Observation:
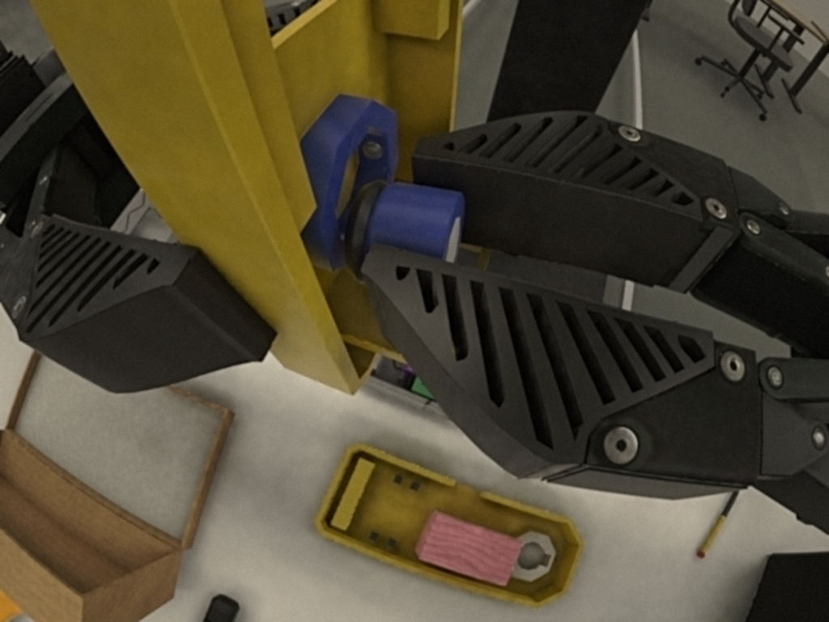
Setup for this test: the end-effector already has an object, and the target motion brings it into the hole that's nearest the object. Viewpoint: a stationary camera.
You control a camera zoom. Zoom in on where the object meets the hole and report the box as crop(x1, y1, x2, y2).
crop(180, 100, 500, 420)
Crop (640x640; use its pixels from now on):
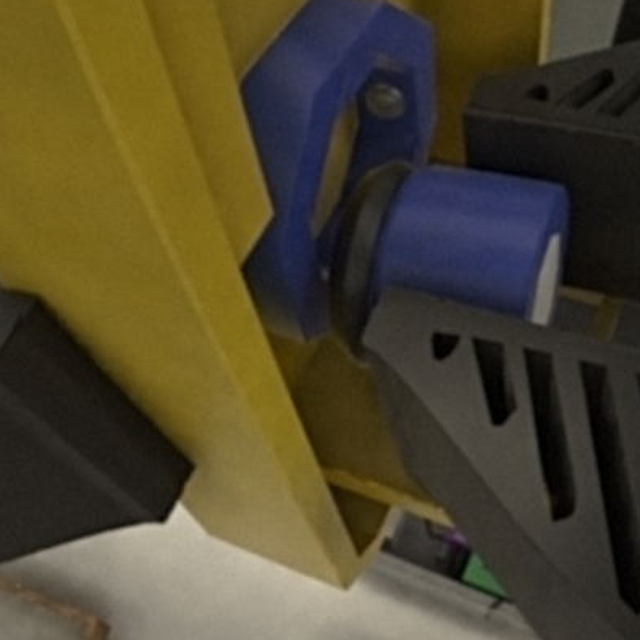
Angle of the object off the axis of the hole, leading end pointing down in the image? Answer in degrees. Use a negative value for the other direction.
6
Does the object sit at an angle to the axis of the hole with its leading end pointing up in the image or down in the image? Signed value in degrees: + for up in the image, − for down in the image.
-6
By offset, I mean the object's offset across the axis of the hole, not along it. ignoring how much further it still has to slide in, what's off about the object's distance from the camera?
it's too close
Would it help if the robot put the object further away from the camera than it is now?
Yes
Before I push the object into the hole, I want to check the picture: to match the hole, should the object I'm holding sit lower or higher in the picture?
higher
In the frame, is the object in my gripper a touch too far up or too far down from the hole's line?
down
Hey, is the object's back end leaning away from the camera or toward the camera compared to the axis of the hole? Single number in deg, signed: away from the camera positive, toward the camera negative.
-1
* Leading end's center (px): (364, 260)
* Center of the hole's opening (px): (370, 175)
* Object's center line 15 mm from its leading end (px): (501, 285)
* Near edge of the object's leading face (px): (325, 255)
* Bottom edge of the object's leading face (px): (347, 357)
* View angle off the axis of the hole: 70°
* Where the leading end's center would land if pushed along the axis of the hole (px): (342, 254)
